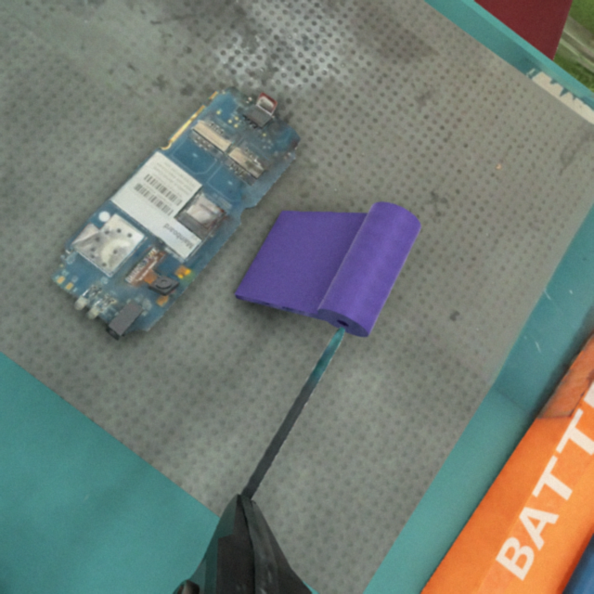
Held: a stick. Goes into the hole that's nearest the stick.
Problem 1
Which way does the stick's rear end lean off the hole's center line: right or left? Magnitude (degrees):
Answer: 3 degrees left
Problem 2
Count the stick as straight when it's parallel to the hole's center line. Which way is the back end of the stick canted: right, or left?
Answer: It's canted left.
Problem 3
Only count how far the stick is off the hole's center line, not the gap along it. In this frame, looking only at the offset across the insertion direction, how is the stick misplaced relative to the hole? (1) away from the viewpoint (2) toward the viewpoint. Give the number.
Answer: 2
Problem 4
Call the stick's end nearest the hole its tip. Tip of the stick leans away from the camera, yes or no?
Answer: Yes
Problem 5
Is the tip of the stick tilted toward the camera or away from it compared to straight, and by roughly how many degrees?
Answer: Away from the camera, 5°
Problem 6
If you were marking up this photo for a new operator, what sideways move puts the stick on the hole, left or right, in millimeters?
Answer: Left, 0.7 mm
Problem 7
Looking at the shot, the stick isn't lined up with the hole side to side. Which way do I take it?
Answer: Left
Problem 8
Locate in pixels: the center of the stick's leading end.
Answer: (342, 328)
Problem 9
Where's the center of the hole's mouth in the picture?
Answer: (342, 323)
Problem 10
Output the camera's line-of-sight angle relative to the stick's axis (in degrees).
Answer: 71
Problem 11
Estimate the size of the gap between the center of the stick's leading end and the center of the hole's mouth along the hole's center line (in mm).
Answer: 2.6
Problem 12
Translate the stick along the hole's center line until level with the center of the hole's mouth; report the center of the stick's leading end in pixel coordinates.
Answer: (346, 321)
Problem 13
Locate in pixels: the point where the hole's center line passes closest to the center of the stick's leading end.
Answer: (339, 329)
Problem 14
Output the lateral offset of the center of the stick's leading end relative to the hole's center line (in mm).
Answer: 3.9
